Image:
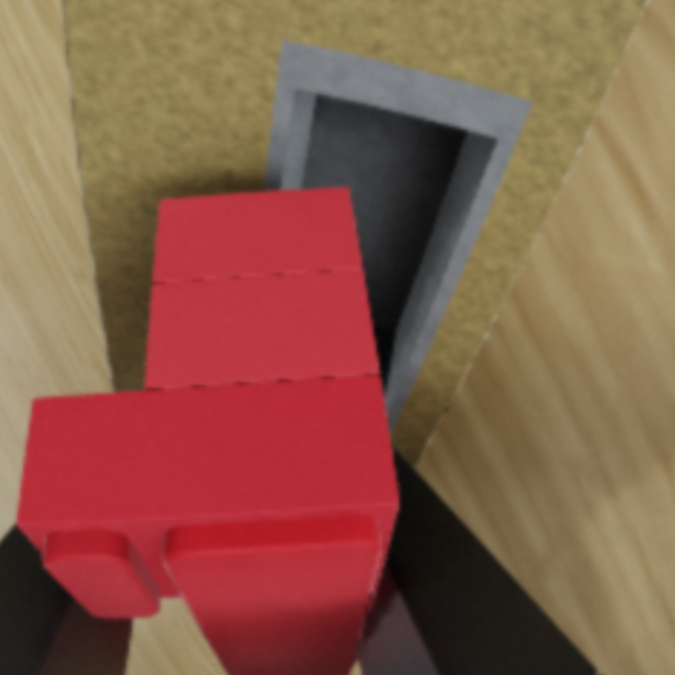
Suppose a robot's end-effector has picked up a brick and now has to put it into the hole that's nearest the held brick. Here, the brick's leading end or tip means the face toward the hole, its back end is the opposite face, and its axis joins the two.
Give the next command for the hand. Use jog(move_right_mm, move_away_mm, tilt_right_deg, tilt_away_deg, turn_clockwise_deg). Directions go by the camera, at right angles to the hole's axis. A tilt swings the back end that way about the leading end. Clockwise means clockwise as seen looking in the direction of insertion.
jog(6.8, -4.7, -16, 1, 8)
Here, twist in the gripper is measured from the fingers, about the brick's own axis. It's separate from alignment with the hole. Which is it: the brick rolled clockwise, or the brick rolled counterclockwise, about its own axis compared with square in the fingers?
counterclockwise
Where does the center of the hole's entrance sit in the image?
(348, 298)
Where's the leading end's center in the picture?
(268, 359)
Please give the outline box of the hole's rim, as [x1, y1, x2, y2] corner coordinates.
[254, 88, 497, 430]
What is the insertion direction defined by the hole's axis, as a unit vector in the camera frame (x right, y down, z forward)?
[0.20, -0.81, 0.56]
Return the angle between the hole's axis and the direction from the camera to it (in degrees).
48.0 deg
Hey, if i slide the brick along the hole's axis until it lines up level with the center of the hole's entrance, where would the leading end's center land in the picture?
(283, 309)
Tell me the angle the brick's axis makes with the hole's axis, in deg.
15.7 deg
